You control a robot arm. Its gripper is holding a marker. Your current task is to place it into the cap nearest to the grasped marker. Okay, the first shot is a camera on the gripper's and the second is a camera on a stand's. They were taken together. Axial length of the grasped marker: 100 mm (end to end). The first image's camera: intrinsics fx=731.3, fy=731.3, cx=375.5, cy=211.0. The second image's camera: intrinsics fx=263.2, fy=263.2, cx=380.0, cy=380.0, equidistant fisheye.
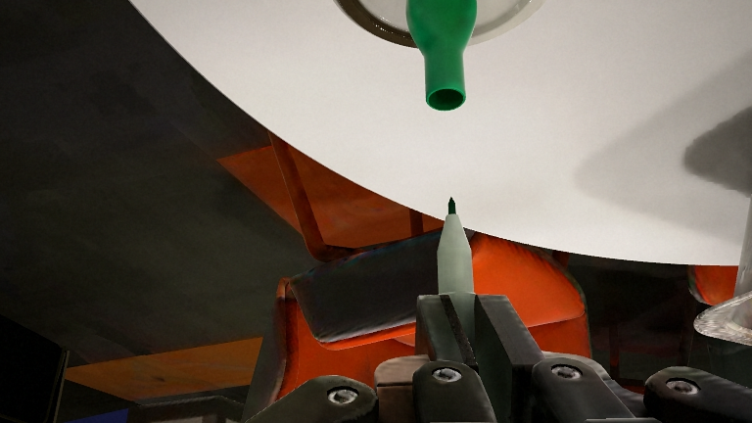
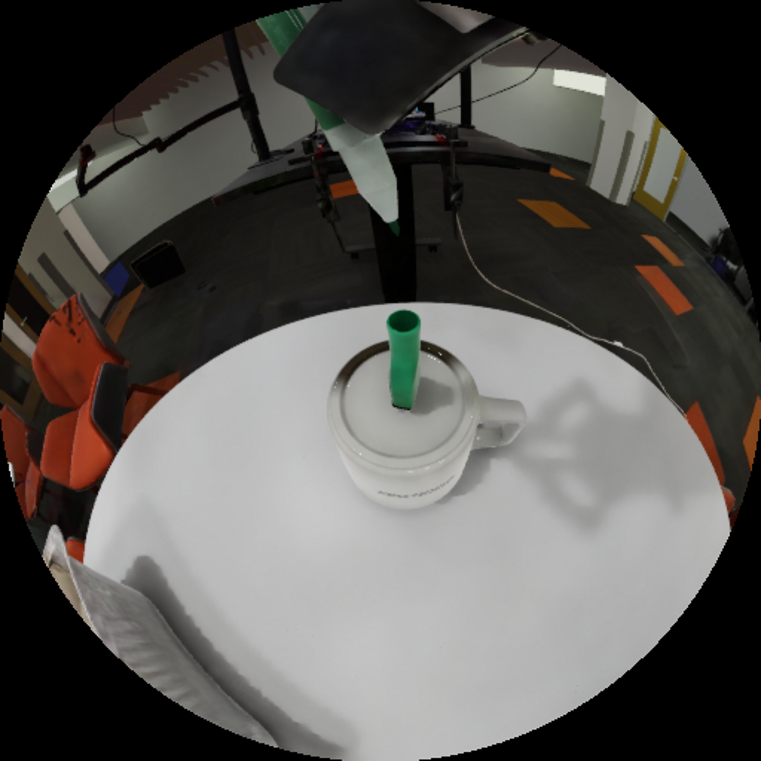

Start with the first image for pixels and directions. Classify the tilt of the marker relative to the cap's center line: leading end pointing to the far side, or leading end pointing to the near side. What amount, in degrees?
Near side, 14°
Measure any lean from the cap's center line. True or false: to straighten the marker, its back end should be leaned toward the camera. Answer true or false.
true
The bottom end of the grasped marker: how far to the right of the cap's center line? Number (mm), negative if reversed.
0
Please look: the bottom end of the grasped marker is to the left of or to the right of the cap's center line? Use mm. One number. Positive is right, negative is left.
0
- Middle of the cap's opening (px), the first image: (445, 99)
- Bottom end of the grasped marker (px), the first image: (451, 195)
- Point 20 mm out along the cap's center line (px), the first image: (449, 162)
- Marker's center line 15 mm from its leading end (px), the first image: (454, 255)
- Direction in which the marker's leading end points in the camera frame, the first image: [-0.02, -0.97, 0.25]
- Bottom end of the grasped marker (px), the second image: (398, 237)
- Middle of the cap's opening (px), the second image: (403, 320)
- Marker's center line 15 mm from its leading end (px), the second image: (376, 181)
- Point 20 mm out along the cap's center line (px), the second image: (400, 268)
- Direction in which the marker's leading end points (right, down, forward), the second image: [0.35, 0.49, 0.80]
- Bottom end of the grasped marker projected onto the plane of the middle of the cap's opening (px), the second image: (403, 321)
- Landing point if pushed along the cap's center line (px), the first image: (446, 99)
